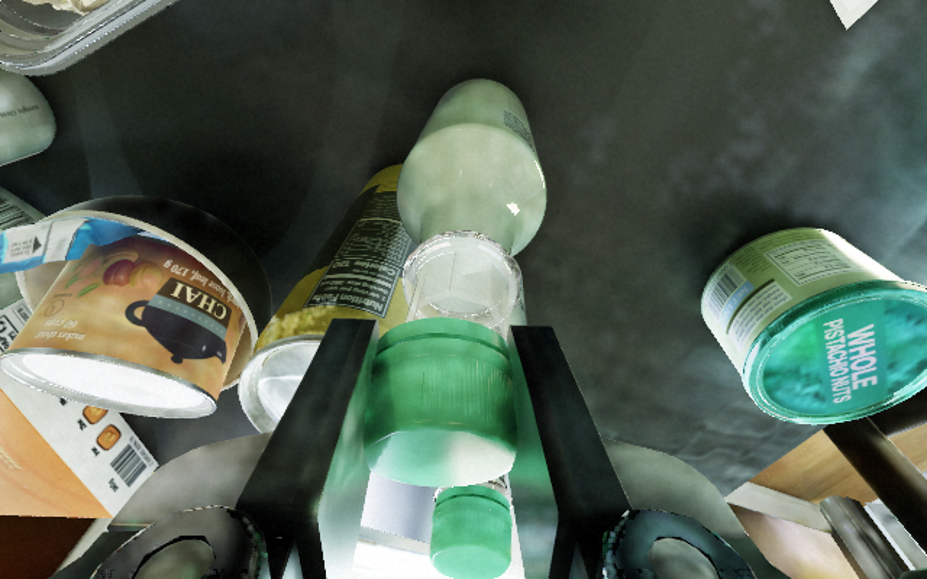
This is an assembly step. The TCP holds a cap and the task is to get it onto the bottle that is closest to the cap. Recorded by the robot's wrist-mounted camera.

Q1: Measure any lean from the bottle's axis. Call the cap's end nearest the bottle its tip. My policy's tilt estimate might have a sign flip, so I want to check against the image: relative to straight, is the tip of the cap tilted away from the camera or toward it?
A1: The tip is tilted toward the camera.
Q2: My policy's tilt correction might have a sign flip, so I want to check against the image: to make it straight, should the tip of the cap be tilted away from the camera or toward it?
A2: The tip should be tilted away from the camera.
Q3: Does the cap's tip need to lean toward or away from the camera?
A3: It needs to lean away from the camera.
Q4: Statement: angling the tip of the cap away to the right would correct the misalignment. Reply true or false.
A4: true
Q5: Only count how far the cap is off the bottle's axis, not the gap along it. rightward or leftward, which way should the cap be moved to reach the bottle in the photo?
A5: rightward
